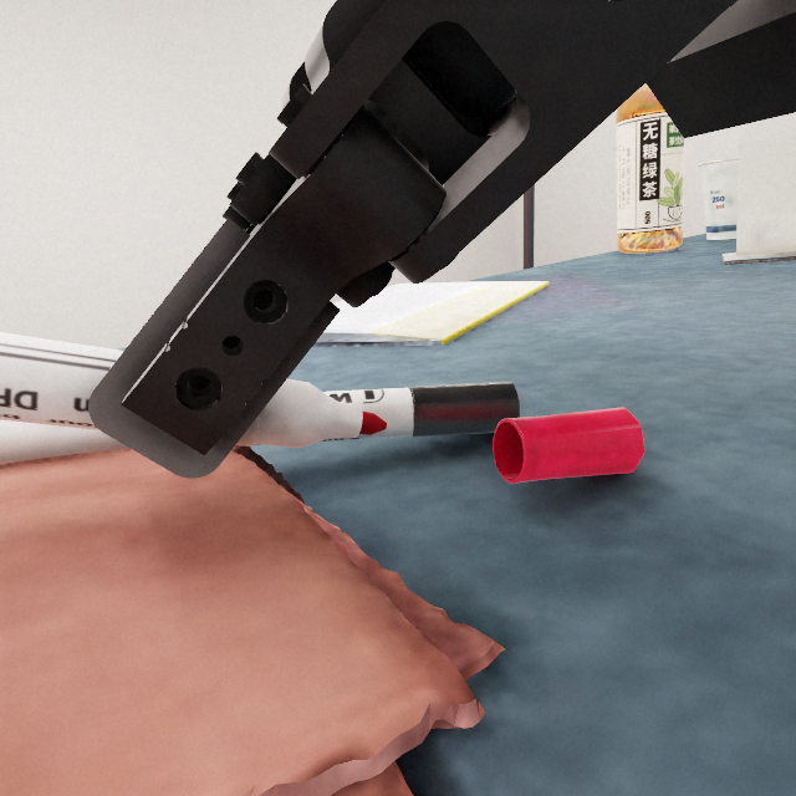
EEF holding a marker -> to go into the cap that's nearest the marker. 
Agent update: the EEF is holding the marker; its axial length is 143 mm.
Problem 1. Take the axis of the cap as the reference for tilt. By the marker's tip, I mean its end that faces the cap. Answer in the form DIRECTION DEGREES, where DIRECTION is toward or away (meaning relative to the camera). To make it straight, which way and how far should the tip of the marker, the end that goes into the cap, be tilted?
toward 3
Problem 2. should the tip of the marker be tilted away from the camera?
no
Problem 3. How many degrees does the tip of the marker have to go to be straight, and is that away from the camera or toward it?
3°, toward the camera
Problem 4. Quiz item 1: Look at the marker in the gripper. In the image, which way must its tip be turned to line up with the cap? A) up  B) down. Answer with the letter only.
A
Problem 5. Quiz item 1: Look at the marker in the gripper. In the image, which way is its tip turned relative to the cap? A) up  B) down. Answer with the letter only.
B
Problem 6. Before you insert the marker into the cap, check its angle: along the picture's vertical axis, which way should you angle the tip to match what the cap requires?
Up
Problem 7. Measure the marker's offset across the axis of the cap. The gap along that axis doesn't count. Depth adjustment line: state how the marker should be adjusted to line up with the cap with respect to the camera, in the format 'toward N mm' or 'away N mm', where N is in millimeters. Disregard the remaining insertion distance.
away 3.0 mm
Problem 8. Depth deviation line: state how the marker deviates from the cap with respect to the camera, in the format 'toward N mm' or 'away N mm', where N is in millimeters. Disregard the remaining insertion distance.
toward 3.0 mm
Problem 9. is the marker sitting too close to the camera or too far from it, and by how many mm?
too close to the camera, 3.0 mm
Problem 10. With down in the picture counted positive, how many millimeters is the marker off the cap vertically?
-7.5 mm
